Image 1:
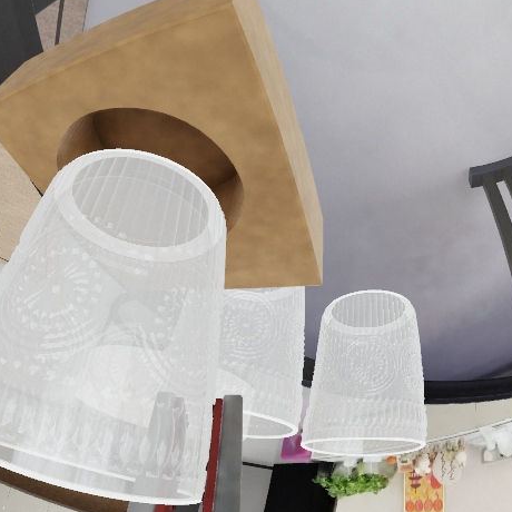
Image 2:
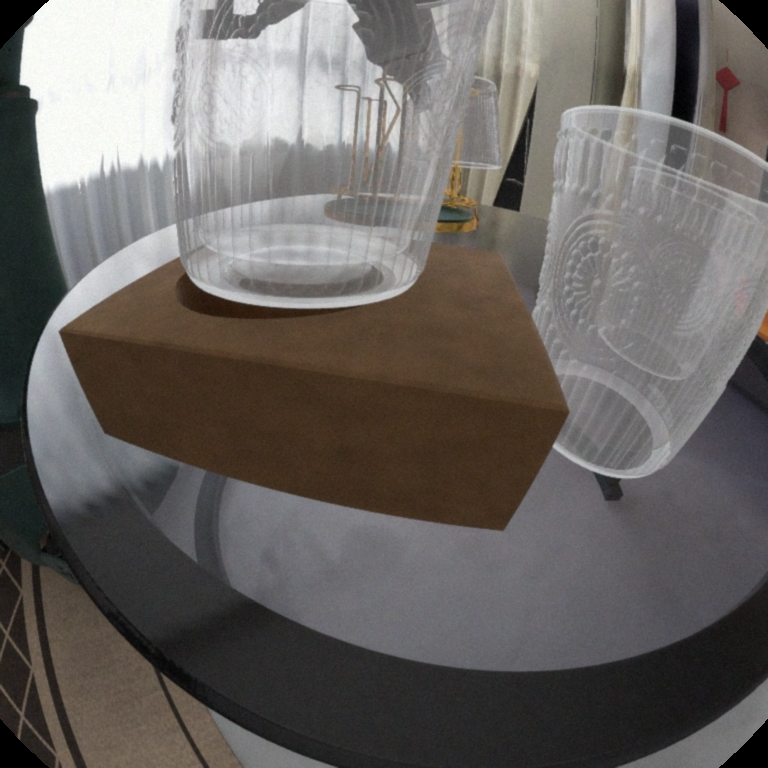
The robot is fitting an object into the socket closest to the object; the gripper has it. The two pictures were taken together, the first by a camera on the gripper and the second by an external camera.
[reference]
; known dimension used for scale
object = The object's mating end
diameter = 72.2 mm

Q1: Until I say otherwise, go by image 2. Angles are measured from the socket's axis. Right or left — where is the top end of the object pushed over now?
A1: It is pushed over to the right.
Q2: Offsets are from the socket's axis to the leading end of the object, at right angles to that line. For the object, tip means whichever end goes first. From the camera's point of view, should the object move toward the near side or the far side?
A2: Toward the far side.
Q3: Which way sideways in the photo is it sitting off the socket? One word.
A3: right
